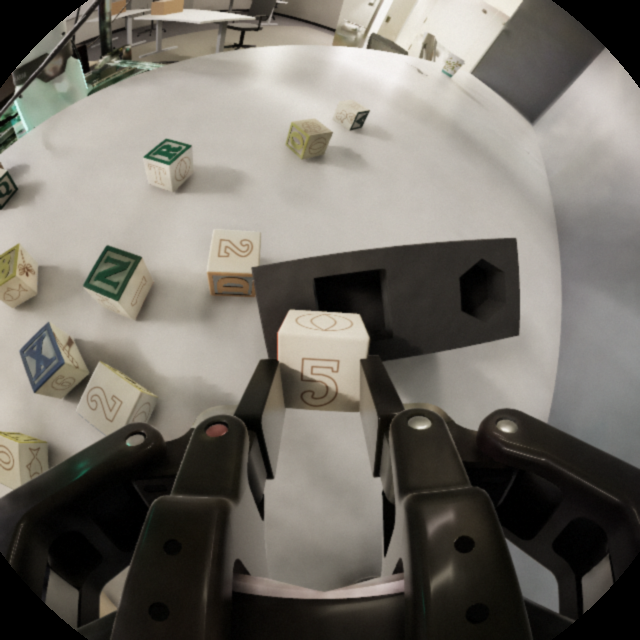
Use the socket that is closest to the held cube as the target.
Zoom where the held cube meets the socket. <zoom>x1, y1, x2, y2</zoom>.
<zoom>200, 190, 460, 450</zoom>
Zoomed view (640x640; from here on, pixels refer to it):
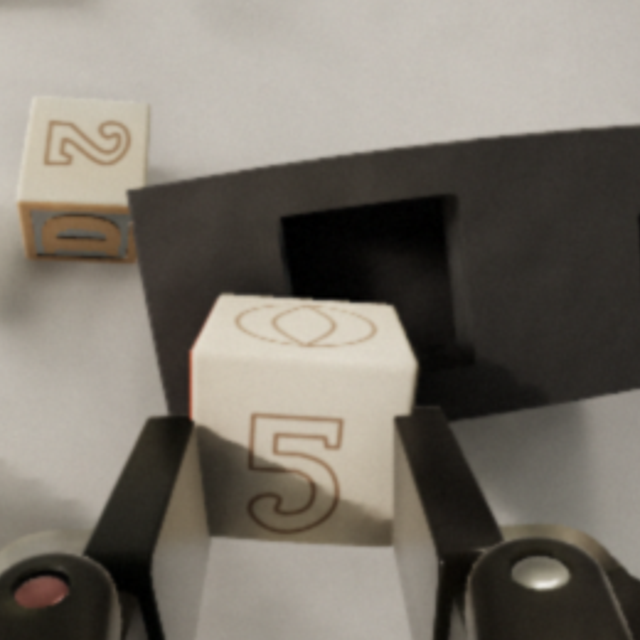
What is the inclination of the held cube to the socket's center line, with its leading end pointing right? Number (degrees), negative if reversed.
0.3
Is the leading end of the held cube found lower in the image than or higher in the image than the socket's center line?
Lower
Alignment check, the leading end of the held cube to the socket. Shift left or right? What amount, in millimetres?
14 mm right
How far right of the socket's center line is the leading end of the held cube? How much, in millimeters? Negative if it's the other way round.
-14
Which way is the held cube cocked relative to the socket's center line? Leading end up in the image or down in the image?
Up
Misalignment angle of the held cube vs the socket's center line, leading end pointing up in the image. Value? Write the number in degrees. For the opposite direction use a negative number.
4.5
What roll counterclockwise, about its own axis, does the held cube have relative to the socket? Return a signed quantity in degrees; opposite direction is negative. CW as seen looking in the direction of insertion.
-12.1
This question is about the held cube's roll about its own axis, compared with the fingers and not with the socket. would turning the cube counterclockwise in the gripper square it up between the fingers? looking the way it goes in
yes
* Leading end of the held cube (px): (301, 378)
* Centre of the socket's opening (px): (379, 293)
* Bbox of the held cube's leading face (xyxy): [215, 292, 395, 456]
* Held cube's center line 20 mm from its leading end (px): (299, 427)
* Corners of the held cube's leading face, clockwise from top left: (218, 292), (395, 303), (378, 456), (215, 446)
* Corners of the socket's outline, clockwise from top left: (275, 217), (458, 192), (476, 364), (301, 390)
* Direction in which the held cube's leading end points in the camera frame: [0.03, -0.29, 0.96]
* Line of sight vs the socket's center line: 11.4°
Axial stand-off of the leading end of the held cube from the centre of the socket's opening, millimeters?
Can't tell exactly from nearly end-on: probably 1 to 14 mm. A side view would help.
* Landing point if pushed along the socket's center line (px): (302, 373)
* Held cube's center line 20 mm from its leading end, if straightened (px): (300, 417)
